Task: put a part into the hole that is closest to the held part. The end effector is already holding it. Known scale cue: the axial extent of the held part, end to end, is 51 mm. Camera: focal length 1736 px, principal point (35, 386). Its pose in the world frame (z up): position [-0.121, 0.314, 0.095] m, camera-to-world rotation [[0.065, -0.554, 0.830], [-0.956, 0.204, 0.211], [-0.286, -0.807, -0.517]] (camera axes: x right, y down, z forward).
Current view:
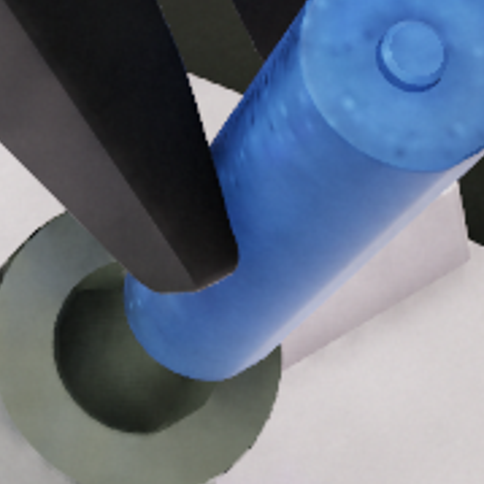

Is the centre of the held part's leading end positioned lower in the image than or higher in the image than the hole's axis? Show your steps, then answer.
Leading end at (202, 302), hole at (138, 345)
Gap along the axis ≈ 4.1 mm
Pushed straight in, it lands at (188, 311)
Its miss has a component of 36.7 px toward the top of the picture
Scale that way ≈ 10.95 px/mm
Offset = 36.7 / 10.95 = 3.4 mm
So: Higher
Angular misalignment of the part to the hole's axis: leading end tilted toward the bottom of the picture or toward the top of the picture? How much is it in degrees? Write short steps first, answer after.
Leading end at (202, 302)
50 mm back along its center line: (418, 56)
If it were straight, that would be at (469, 133)
The difference has a component of 74.6 px toward the top of the picture
At about 15.93 px/mm, that's 74.6 / 15.93 = 4.7 mm
Its tail end leans asin(4.7 / 50) = 5° that way, so its leading end points toward the bottom of the picture
So: 5° down
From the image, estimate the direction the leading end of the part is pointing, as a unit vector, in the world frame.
[0.64, 0.41, -0.65]
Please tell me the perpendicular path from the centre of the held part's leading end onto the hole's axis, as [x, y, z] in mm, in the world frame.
[-3.4, 4.6, -0.4]
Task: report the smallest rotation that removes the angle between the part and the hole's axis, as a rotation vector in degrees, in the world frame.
[4, -5, 0]
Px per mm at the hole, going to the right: 10.8
